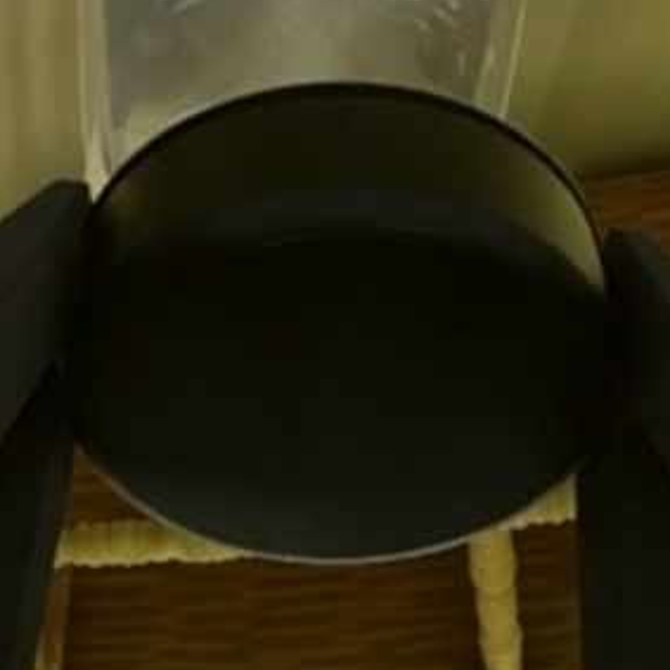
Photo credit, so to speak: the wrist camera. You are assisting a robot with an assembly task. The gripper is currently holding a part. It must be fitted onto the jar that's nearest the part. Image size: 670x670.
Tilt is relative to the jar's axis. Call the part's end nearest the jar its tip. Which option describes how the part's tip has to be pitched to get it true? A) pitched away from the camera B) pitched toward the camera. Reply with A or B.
B

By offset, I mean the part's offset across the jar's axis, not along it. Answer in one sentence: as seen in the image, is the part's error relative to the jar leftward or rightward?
Its error is rightward.
